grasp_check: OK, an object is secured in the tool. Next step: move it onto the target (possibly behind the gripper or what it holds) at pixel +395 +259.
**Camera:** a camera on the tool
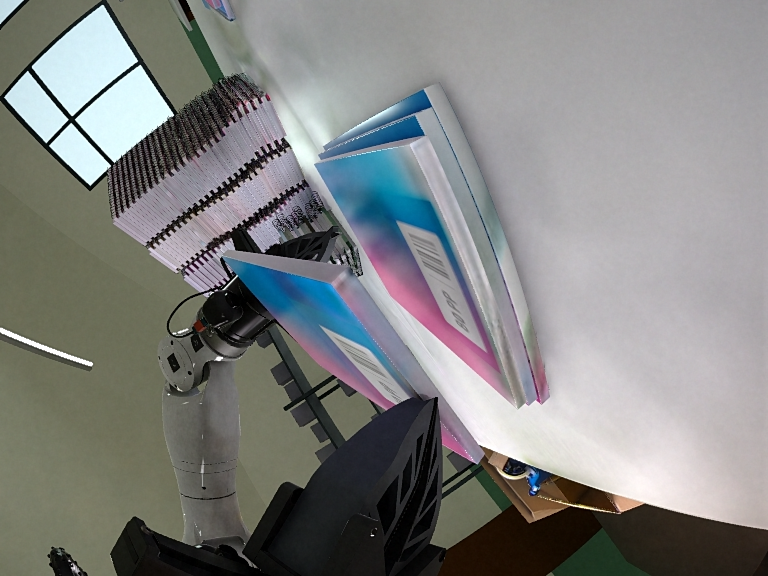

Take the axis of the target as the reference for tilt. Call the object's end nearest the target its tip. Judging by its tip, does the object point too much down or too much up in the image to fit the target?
up
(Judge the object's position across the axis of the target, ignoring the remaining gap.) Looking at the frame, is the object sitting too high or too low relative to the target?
Too low
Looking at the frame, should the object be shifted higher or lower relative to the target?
Higher
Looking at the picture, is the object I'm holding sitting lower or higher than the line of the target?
lower
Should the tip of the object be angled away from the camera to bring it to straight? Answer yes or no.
no
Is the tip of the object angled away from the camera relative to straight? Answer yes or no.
yes
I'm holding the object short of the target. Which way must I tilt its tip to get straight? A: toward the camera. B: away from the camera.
A
